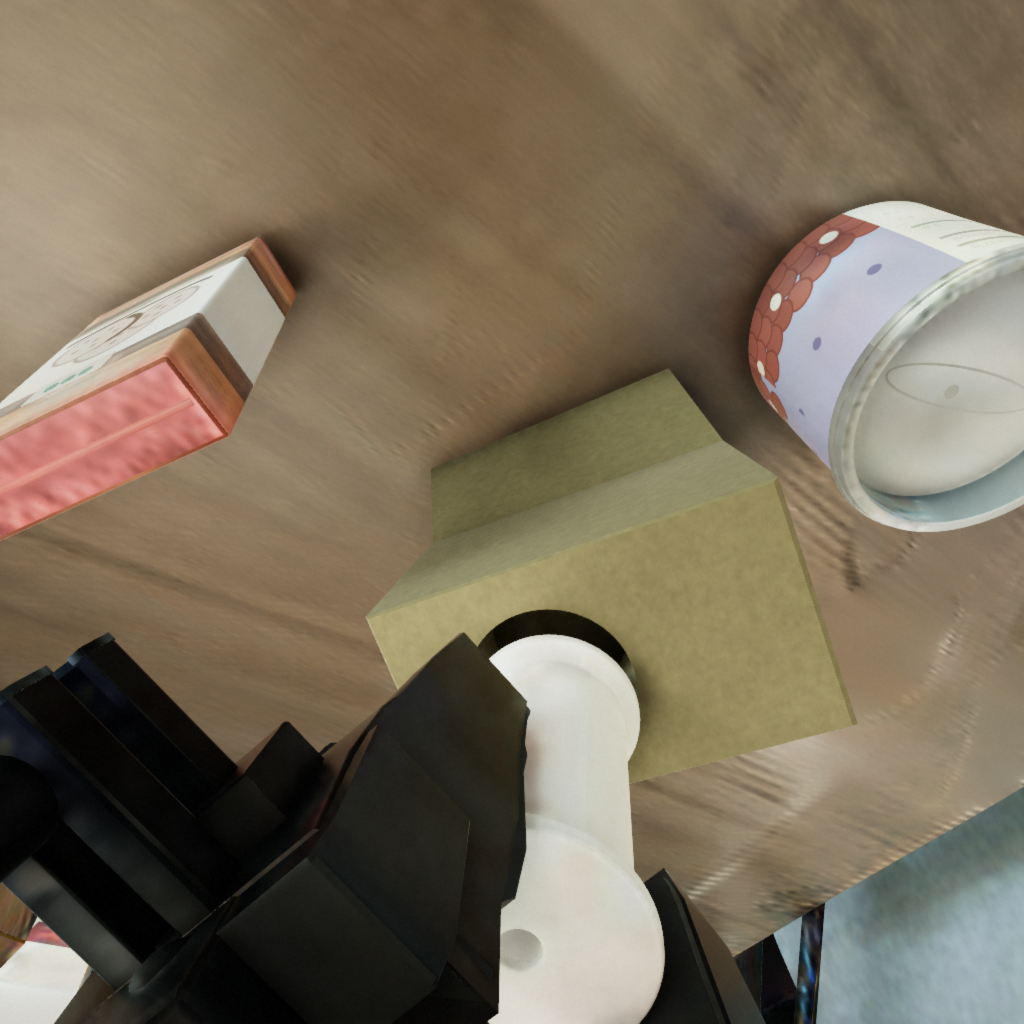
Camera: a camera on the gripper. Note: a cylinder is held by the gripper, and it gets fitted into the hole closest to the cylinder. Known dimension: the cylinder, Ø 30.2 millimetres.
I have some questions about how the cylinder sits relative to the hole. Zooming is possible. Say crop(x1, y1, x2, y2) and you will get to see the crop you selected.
crop(290, 450, 830, 990)
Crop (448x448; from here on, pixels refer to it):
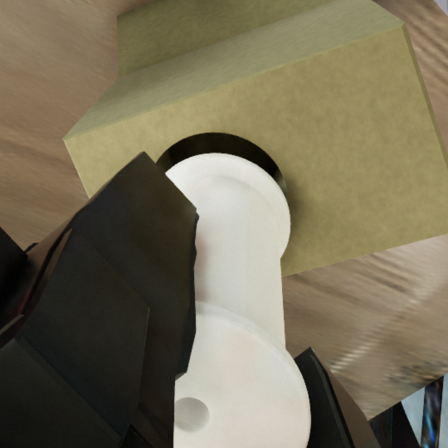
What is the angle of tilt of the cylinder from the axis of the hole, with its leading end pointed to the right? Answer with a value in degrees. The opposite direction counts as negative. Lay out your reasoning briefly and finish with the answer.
Leading end at (218, 218)
30 mm back along its center line: (205, 312)
If it were straight, that would be at (205, 311)
The difference has a component of 0.3 px to the left
At about 6.2 px/mm, that's 0.3 / 6.2 = 0.0 mm
Its tail end leans asin(0.0 / 30) = 0° that way
Answer: 0
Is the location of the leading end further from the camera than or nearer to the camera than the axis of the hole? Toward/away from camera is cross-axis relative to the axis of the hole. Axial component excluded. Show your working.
Leading end at (218, 218), hole at (216, 199)
Gap along the axis ≈ 3.2 mm
Pushed straight in, it lands at (219, 211)
Its miss has a component of 11.5 px further from the camera
Scale that way ≈ 4.16 px/mm
Offset = 11.5 / 4.16 = 2.8 mm
Answer: further
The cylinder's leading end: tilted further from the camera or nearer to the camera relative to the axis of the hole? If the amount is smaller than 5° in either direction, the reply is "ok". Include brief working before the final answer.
Leading end at (218, 218)
30 mm back along its center line: (205, 312)
If it were straight, that would be at (205, 311)
The difference has a component of 0.2 px further from the camera
At about 5.34 px/mm, that's 0.2 / 5.34 = 0.0 mm
Its tail end leans asin(0.0 / 30) = 0° that way
Answer: ok
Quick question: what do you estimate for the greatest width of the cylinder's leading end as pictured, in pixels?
142 px
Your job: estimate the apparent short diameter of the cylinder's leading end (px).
127 px
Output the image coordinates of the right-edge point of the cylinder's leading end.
(289, 231)
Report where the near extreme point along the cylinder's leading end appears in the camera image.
(227, 153)
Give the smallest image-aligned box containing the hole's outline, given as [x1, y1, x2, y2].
[147, 132, 288, 262]
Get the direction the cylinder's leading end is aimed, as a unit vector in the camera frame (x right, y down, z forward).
[0.13, -0.22, 0.97]
